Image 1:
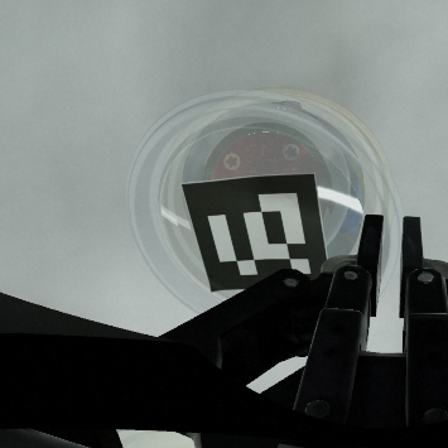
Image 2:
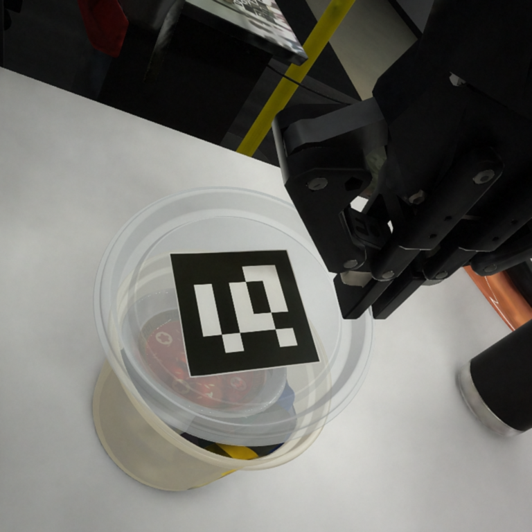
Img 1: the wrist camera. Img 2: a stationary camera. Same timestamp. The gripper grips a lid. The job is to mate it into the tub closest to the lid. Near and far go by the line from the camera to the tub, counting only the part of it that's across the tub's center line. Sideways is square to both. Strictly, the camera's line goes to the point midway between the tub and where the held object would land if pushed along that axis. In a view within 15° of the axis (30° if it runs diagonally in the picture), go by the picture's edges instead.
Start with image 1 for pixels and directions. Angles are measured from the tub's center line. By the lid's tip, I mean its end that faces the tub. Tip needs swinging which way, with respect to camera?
Away from the camera.

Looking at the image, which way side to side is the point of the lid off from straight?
Right

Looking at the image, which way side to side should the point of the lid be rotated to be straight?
Left

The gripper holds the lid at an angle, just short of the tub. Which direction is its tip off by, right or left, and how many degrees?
Right, 16.8 degrees

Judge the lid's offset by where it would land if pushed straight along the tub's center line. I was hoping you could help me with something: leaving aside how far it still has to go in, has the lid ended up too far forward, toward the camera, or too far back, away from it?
forward

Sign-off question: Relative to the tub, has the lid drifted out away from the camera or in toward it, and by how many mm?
In toward the camera, 4.3 mm

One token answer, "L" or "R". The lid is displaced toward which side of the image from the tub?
L

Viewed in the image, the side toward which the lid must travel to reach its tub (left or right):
Right

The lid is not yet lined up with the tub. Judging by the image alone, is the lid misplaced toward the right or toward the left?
Toward the left
